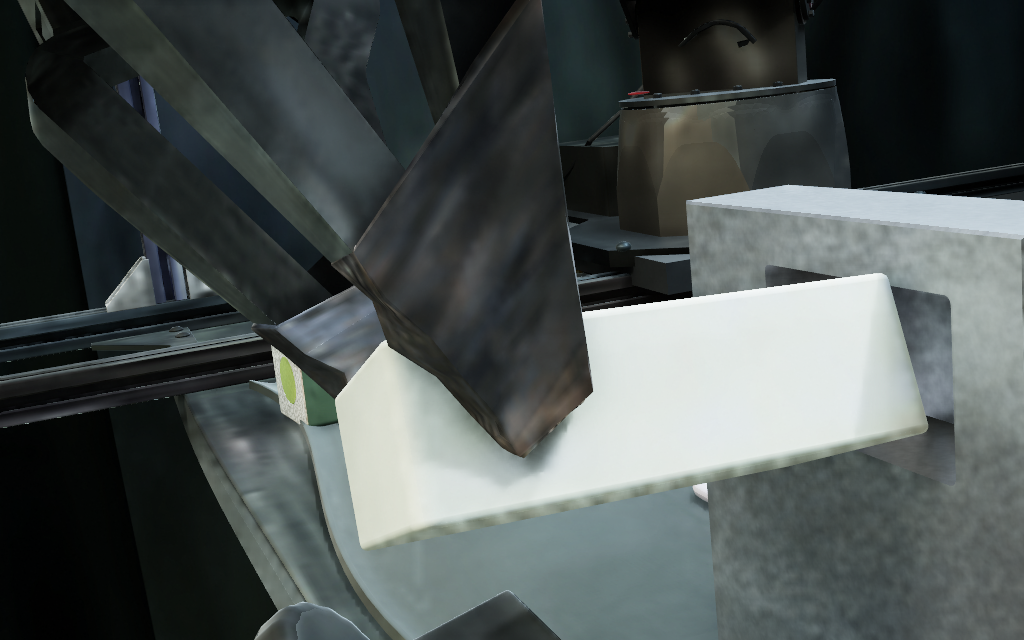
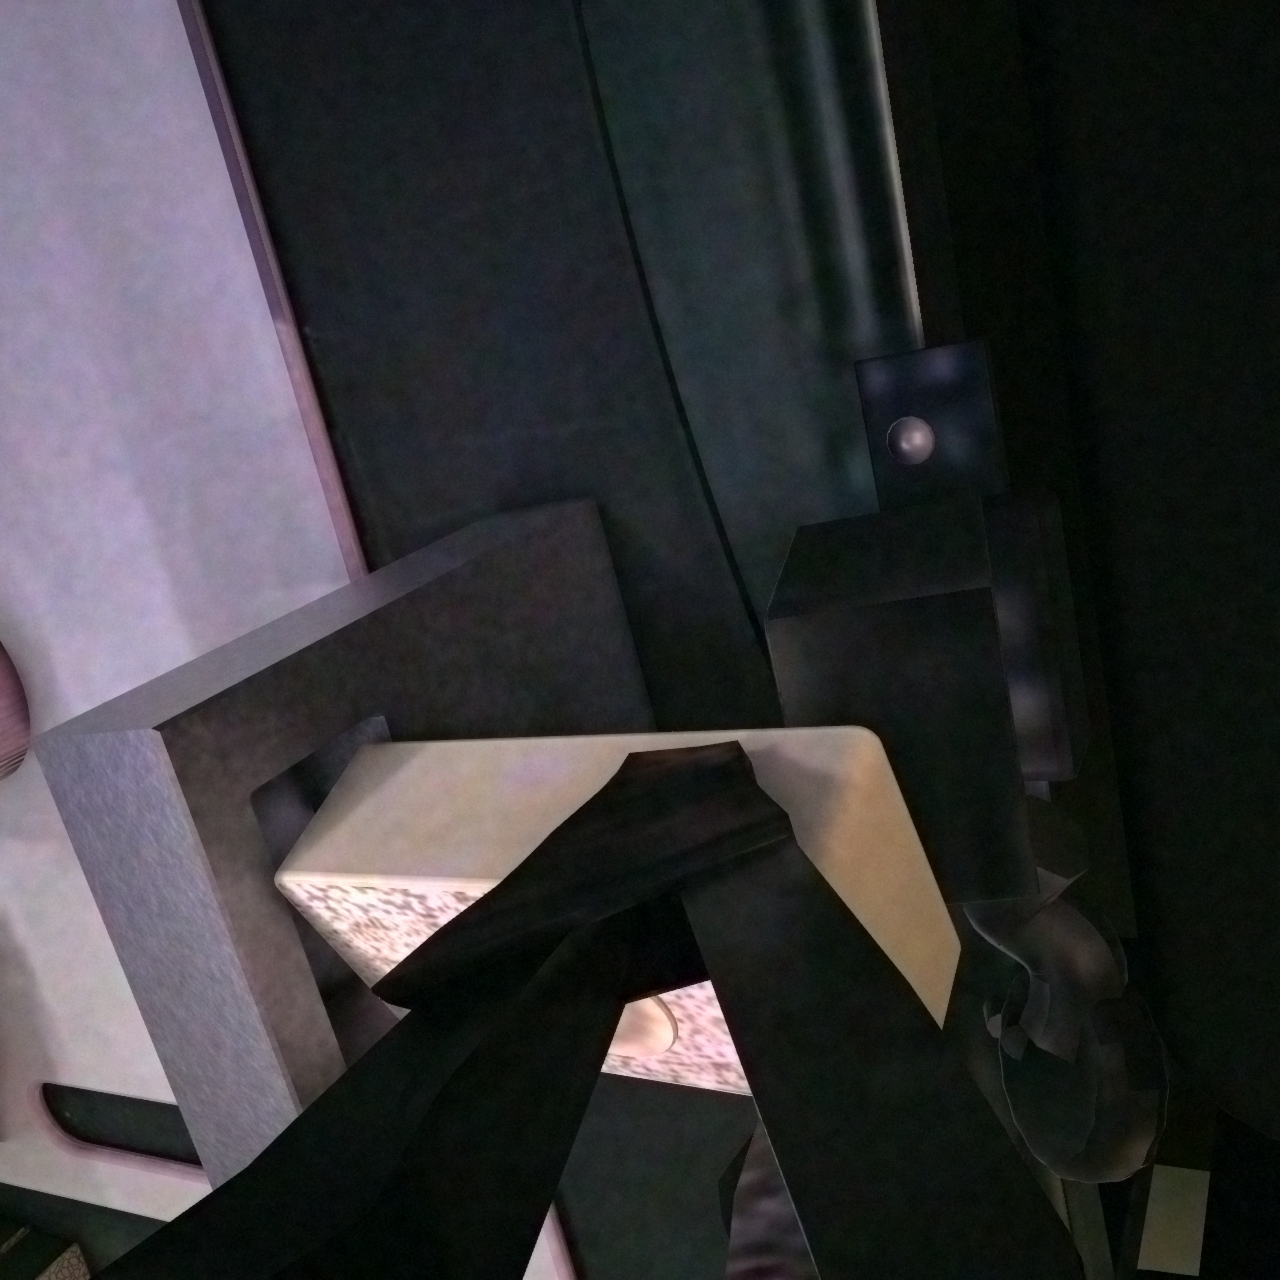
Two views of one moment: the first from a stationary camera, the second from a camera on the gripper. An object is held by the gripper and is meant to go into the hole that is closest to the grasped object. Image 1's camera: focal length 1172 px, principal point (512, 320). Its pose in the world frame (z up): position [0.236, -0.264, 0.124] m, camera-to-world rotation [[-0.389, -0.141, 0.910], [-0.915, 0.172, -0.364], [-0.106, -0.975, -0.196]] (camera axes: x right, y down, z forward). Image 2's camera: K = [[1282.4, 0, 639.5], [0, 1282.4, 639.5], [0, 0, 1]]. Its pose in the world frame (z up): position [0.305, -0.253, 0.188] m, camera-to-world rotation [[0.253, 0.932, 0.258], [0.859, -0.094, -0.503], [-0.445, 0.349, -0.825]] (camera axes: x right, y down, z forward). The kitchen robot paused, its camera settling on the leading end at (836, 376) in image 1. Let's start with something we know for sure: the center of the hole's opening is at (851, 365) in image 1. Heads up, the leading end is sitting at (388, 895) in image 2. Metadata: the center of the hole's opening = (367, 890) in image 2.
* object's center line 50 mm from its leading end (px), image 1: (517, 430)
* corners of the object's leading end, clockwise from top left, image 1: (755, 332), (892, 270), (936, 430), (788, 466)
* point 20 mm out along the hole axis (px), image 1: (733, 392)
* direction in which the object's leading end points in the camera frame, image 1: [0.92, -0.12, 0.37]
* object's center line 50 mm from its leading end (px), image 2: (727, 912)
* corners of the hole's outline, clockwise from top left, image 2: (247, 794), (381, 708), (467, 970), (353, 1085)
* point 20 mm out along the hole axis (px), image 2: (493, 891)
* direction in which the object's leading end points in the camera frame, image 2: [-0.84, 0.07, 0.54]
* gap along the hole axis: 1.5 mm
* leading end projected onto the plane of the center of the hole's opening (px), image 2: (379, 895)
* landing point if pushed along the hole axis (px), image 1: (844, 374)
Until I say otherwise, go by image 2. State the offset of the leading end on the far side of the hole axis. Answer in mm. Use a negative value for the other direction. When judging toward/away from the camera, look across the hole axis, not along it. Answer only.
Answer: 2.2
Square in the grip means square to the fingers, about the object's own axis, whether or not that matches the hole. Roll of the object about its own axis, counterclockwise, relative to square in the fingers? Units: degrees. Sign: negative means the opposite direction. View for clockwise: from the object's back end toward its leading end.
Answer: 8
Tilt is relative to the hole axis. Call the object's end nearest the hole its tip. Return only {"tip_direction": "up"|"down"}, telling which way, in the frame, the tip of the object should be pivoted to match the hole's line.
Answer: {"tip_direction": "down"}
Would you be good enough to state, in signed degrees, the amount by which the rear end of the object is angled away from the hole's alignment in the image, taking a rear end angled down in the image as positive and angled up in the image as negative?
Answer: +2°
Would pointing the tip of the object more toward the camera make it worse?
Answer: No
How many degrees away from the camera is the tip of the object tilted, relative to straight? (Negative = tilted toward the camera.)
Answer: 3°
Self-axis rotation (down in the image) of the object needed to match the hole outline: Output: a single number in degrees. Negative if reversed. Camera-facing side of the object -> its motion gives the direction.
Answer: -23
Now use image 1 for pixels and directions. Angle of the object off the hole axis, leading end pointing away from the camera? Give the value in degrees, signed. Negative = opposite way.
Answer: 1
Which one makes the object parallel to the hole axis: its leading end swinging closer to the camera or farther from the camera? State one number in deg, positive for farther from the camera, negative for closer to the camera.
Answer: -1
